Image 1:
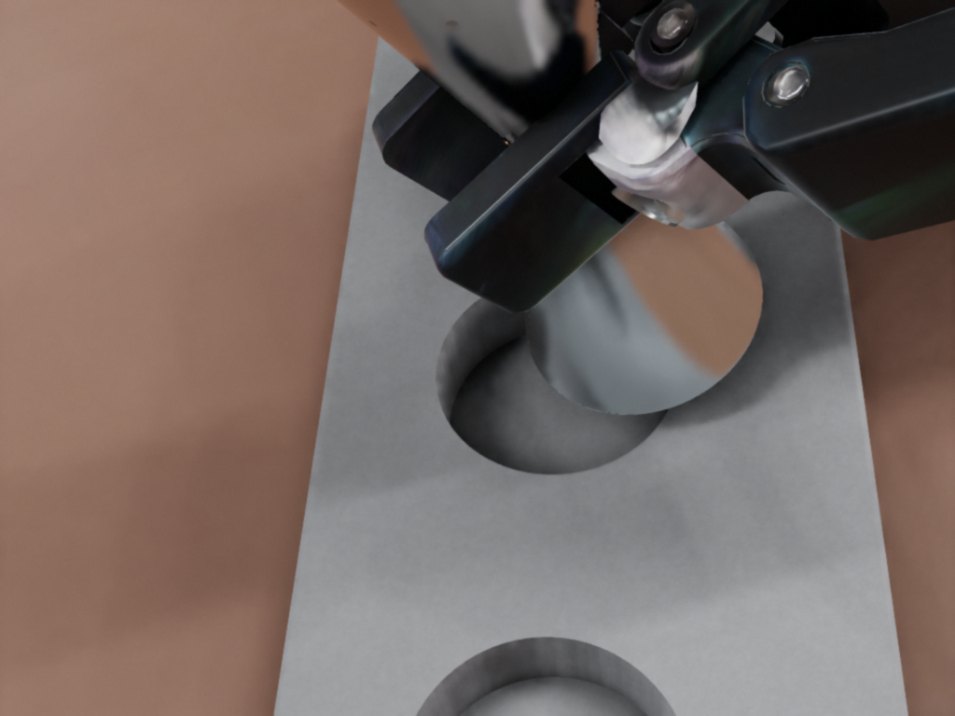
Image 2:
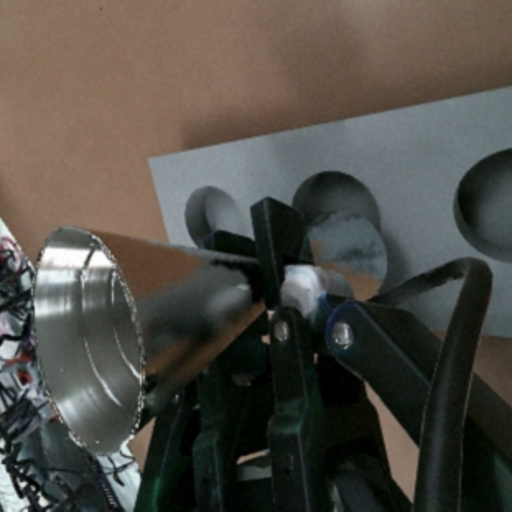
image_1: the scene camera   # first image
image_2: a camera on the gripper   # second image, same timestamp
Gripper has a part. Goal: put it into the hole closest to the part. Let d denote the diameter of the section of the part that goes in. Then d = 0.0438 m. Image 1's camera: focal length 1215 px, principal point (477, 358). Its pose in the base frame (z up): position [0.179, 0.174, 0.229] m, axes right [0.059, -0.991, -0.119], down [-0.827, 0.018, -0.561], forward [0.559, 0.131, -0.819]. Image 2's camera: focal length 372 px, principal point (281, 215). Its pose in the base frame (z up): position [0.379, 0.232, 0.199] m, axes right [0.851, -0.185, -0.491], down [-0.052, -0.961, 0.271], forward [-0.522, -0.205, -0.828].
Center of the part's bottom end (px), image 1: (640, 306)
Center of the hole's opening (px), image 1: (555, 367)
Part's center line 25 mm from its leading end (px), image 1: (605, 231)
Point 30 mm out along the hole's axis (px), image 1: (543, 269)
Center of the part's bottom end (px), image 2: (341, 257)
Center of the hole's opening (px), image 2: (333, 217)
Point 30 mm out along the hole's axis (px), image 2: (305, 237)
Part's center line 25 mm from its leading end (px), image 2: (312, 266)
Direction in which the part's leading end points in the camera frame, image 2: [0.60, -0.05, 0.80]
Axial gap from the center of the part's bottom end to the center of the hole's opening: 11.0 mm
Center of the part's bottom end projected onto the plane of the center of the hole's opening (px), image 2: (349, 249)
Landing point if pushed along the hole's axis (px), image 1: (641, 341)
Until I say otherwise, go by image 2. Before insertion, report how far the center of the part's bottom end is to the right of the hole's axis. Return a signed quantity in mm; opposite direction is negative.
9.1
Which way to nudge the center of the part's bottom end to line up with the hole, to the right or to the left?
Left
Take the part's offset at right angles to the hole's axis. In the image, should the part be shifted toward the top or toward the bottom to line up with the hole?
Toward the top
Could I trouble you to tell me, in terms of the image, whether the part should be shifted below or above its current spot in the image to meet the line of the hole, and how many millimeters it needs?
Above, 14.5 mm
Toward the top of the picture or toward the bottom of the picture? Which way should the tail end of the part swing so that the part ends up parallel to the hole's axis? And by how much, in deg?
11° down
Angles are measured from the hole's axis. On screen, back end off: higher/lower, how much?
Higher, 11°
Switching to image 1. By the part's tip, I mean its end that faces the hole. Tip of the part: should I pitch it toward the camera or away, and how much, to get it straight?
Toward, 5°
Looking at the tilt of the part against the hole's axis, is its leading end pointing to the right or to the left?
Right
